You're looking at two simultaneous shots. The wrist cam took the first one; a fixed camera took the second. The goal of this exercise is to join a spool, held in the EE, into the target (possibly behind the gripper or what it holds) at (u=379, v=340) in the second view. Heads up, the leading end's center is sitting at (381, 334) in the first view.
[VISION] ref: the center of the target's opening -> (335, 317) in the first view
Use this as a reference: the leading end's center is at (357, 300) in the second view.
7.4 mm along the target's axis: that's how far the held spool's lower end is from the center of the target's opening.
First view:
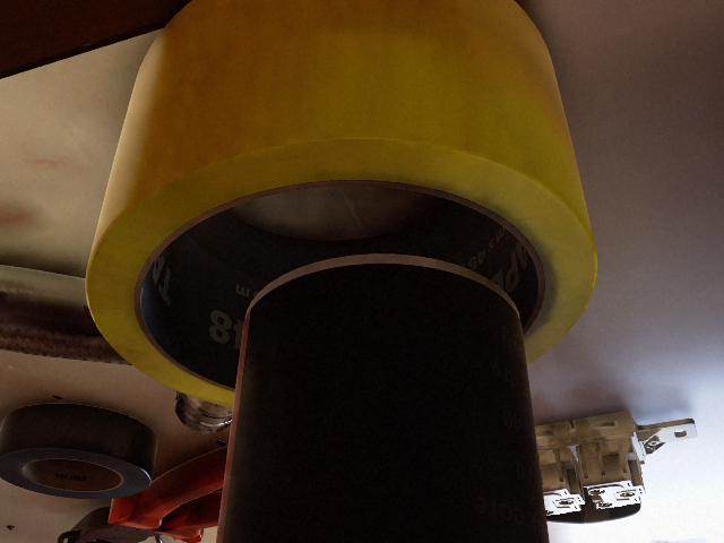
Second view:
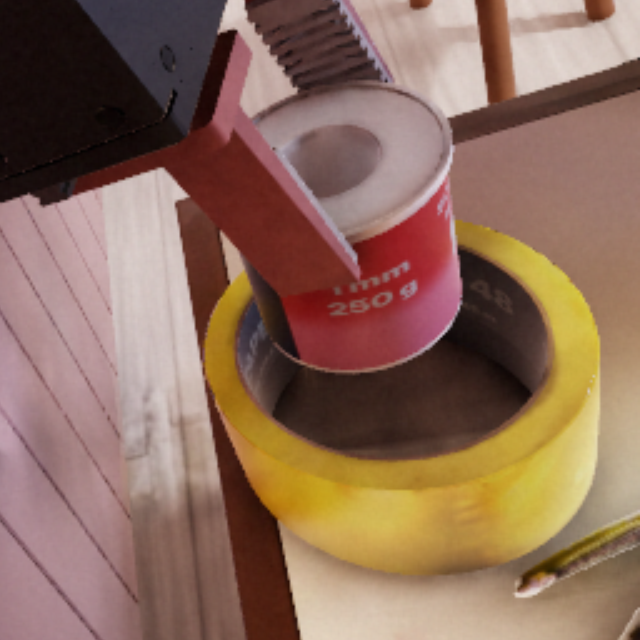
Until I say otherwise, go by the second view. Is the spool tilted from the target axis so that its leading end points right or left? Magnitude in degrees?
0 degrees
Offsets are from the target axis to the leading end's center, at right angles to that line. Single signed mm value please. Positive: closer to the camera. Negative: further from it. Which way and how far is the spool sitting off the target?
-10.3
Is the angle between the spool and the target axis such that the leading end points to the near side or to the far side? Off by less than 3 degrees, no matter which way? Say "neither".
neither
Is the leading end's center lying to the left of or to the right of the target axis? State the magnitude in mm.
3.2 mm left
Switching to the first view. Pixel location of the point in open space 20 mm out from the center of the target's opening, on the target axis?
(333, 409)
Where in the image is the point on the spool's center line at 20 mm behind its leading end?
(381, 435)
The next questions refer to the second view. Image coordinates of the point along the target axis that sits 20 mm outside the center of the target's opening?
(369, 297)
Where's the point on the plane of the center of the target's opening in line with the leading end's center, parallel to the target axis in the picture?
(361, 316)
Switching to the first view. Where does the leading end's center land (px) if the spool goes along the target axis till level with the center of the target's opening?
(381, 301)
